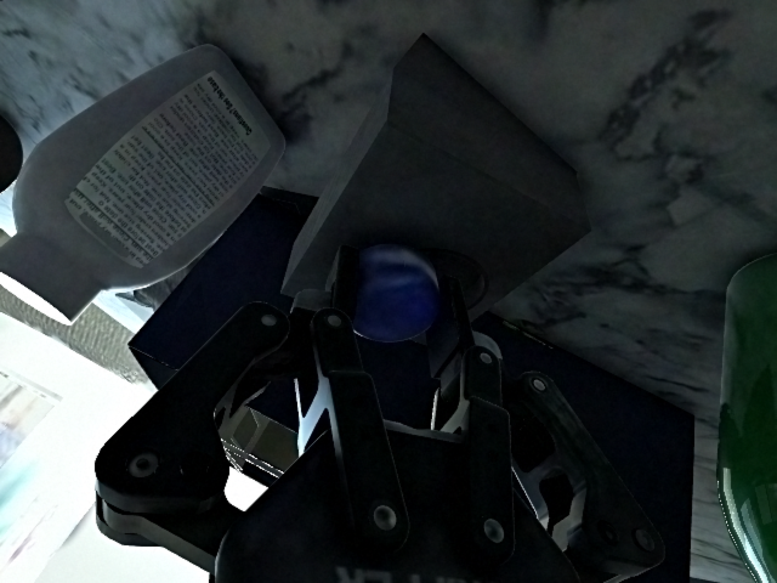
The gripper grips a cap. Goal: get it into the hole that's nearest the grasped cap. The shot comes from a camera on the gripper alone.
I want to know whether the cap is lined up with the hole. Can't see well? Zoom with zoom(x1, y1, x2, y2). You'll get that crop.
zoom(180, 100, 560, 480)
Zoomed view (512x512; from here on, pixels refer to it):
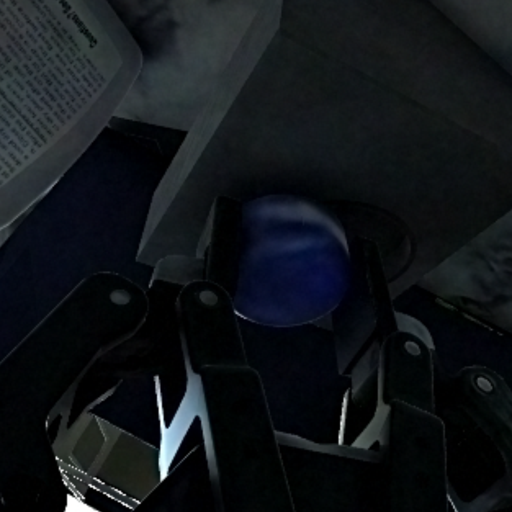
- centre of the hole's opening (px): [339, 251]
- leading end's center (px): [281, 245]
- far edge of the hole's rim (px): [334, 291]
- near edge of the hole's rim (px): [344, 203]
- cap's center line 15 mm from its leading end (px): [282, 280]
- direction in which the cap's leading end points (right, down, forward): [-0.02, -0.66, 0.75]
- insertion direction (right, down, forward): [0.07, -0.79, 0.61]
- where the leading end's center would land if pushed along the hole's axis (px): [283, 228]

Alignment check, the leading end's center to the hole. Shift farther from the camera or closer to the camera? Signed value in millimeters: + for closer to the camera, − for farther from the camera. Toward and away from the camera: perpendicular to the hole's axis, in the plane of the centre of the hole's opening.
-9.8

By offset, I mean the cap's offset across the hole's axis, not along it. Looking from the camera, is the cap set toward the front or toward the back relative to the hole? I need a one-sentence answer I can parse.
It is set toward the front.

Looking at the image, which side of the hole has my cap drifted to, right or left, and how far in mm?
Left, 17.9 mm

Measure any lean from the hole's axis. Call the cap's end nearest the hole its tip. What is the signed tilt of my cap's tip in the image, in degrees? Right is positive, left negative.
-5°

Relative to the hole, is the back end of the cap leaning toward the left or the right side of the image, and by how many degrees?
Toward the right side, 5 degrees

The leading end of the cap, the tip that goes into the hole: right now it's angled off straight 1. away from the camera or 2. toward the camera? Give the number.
1

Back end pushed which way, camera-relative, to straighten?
Away from the camera.
